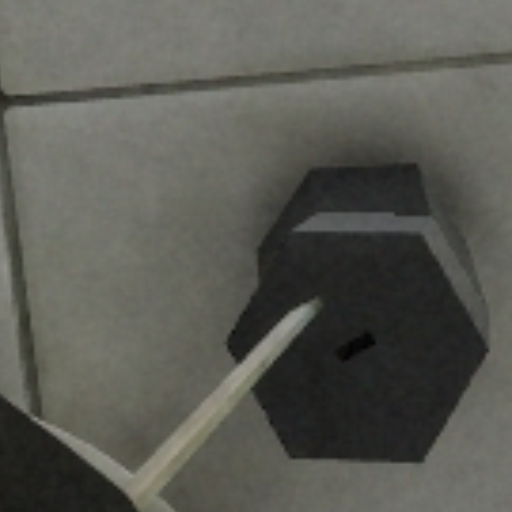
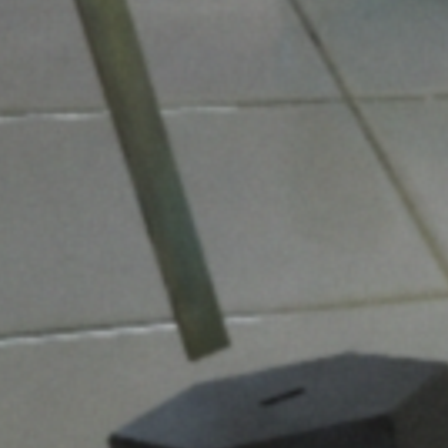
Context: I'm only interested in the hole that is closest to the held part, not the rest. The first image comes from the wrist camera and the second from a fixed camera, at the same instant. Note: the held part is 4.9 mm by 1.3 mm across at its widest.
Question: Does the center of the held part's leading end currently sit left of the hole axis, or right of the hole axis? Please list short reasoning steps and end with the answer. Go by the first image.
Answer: Leading end at (305, 309), hole at (355, 347)
Gap along the axis ≈ 5.0 mm
Pushed straight in, it lands at (309, 305)
Its miss has a component of 46.1 px left
Scale that way ≈ 7.33 px/mm
Offset = 46.1 / 7.33 = 6.3 mm
So: left

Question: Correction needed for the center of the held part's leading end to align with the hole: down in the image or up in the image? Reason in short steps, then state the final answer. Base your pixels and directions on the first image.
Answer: Leading end at (305, 309), hole at (355, 347)
Gap along the axis ≈ 5.0 mm
Pushed straight in, it lands at (309, 305)
Its miss has a component of 40.3 px up in the image
Scale that way ≈ 7.33 px/mm
Offset = 40.3 / 7.33 = 5.5 mm
So: down

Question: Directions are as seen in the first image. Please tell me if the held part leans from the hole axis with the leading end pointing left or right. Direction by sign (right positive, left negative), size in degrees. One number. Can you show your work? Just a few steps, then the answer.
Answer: Leading end at (305, 309)
50 mm back along its center line: (231, 389)
If it were straight, that would be at (260, 360)
The difference has a component of 29.1 px left
At about 9.15 px/mm, that's 29.1 / 9.15 = 3.2 mm
Its back end leans asin(3.2 / 50) = 4° that way, so its leading end points right
So: 4

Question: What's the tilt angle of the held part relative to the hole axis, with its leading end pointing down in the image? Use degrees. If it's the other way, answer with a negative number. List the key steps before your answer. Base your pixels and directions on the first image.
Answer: Leading end at (305, 309)
50 mm back along its center line: (231, 389)
If it were straight, that would be at (260, 360)
The difference has a component of 30.8 px down in the image
At about 9.23 px/mm, that's 30.8 / 9.23 = 3.3 mm
Its back end leans asin(3.3 / 50) = 4° that way, so its leading end points up in the image
So: -4

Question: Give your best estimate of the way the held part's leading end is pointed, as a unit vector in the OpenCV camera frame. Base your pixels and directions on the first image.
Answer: [0.25, -0.05, 0.97]

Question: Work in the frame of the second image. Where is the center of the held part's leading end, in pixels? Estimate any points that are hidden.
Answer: (210, 353)

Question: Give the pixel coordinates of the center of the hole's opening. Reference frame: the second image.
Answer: (283, 397)

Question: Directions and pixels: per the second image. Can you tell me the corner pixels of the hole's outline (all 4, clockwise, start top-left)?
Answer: (255, 404), (299, 388), (310, 390), (266, 406)

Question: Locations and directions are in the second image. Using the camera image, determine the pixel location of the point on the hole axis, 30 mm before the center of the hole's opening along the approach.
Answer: (218, 102)

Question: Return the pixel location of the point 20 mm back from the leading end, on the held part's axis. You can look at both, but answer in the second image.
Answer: (152, 166)

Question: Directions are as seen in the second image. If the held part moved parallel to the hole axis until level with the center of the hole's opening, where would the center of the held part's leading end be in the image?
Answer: (220, 398)

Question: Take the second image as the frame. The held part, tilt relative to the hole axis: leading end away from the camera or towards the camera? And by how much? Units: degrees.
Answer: 4° away

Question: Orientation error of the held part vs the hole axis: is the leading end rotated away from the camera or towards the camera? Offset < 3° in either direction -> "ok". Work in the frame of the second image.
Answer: away
